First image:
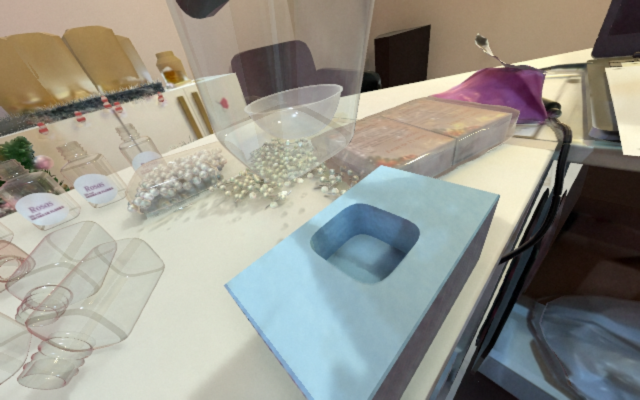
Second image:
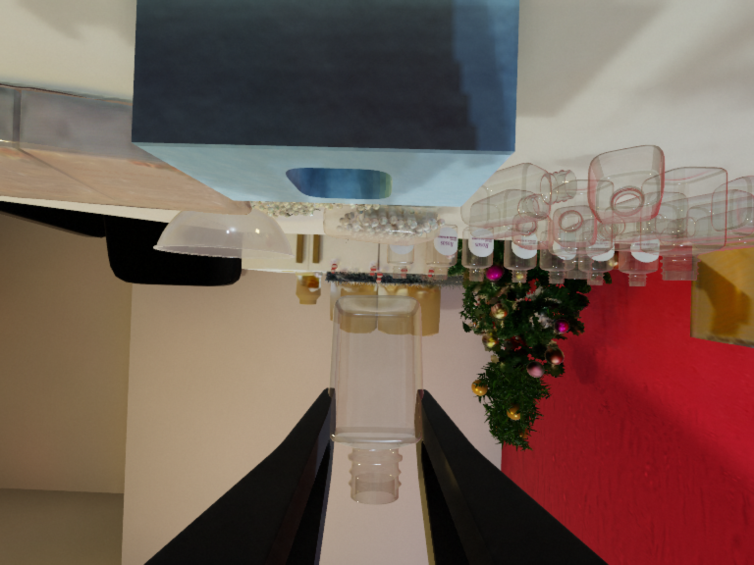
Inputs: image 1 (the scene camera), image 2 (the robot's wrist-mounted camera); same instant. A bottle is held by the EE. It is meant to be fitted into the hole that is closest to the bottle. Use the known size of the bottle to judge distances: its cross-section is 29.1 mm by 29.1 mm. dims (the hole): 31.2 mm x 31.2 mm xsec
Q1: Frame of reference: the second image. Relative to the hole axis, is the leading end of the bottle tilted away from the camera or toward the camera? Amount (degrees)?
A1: 18 degrees away
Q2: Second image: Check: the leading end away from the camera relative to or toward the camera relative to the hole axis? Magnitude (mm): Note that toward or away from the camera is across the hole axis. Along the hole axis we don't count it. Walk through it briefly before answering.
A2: The second image: leading end at (377, 303), hole at (342, 185)
The first image: leading end at (286, 141), hole at (363, 235)
Let g be the gap along the axis, d the offset away from the second image's camera, and s the offset to the right in the second image
s ≈ 12.9 mm
In the second image it looks 39.2 mm out along the axis: 0.96 g + 0.28 d - 0.02 s = 39.2
In the first image it looks -17.5 mm across the axis (right is positive): -0.7 d - 0.71 s = -17.5
Solving: g = 37.6 mm, d = 11.9 mm
Answer: 11.9 mm away
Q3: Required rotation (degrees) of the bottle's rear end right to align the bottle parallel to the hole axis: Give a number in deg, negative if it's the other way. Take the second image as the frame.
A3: 0
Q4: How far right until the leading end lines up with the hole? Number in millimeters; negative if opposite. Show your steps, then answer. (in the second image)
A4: Leading end at (377, 303), hole at (342, 185)
Gap along the axis ≈ 37.6 mm
Pushed straight in, it lands at (381, 197)
Its miss has a component of 38.6 px right
Scale that way ≈ 2.99 px/mm
Offset = 38.6 / 2.99 = 12.9 mm
Answer: -12.9
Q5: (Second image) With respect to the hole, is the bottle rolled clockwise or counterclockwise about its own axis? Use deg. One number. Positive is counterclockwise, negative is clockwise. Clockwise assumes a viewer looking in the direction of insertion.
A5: 0
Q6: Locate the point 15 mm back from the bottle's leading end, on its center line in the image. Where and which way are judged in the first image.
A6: (280, 82)
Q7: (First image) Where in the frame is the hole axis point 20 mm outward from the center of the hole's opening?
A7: (358, 188)
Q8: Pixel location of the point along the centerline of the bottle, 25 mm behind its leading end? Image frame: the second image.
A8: (376, 377)
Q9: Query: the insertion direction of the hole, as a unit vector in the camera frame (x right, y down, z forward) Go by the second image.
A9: [0.03, -1.00, 0.01]
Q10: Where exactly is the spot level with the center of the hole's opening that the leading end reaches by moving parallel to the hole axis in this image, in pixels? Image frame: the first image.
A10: (313, 240)
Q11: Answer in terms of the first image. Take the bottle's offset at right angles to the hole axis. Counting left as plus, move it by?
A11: -17.4 mm
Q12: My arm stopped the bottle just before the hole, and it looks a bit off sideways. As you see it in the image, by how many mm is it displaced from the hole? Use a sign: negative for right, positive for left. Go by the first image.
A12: +17.4 mm
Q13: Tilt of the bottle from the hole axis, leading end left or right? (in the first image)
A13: Left
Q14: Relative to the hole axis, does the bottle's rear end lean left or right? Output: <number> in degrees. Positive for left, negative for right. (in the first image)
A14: -10
